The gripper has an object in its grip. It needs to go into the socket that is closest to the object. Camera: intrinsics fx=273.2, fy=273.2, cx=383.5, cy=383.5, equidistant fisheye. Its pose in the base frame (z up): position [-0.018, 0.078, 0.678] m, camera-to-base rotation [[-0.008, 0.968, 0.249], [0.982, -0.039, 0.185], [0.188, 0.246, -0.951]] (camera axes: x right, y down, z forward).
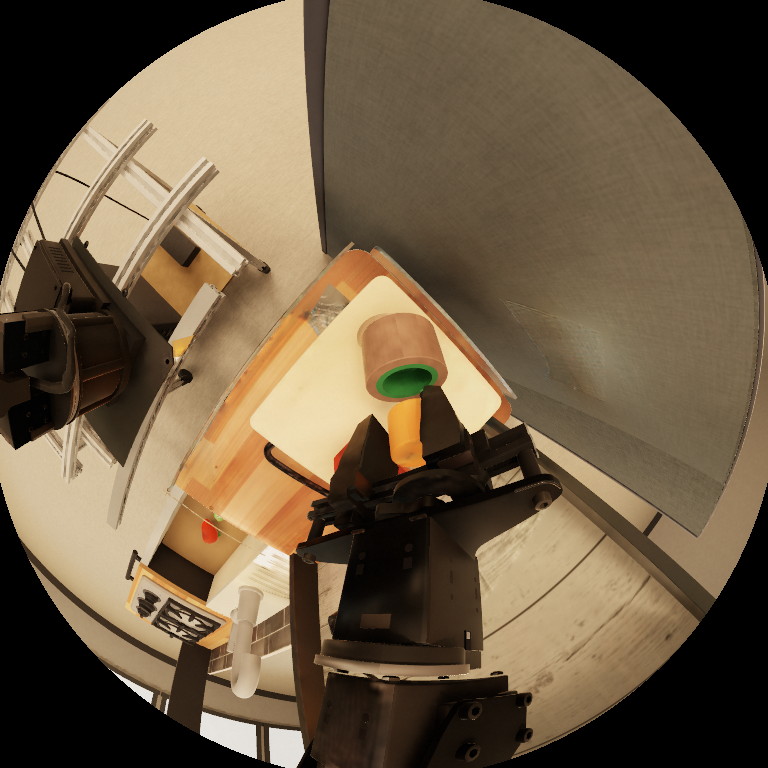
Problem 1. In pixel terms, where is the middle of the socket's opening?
(407, 382)
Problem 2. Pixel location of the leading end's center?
(412, 414)
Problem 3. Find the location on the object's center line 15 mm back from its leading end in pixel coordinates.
(416, 437)
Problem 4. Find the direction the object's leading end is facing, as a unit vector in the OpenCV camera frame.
[-0.08, -0.70, 0.71]
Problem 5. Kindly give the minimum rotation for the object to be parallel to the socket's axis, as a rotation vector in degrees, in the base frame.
[-4, 13, 3]
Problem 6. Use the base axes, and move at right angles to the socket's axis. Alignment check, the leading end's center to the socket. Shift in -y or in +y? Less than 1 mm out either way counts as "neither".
neither
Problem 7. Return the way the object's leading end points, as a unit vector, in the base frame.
[-0.50, 0.08, -0.86]
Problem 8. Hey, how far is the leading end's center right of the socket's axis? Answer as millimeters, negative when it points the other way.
-0.8
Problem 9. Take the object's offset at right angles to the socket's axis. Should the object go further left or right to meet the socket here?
right
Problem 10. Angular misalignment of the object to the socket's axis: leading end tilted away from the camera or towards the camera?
away
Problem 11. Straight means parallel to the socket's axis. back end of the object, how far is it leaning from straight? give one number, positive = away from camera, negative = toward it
-14°
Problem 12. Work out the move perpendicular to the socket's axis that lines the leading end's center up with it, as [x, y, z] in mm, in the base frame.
[-2.0, 0.0, 1.9]
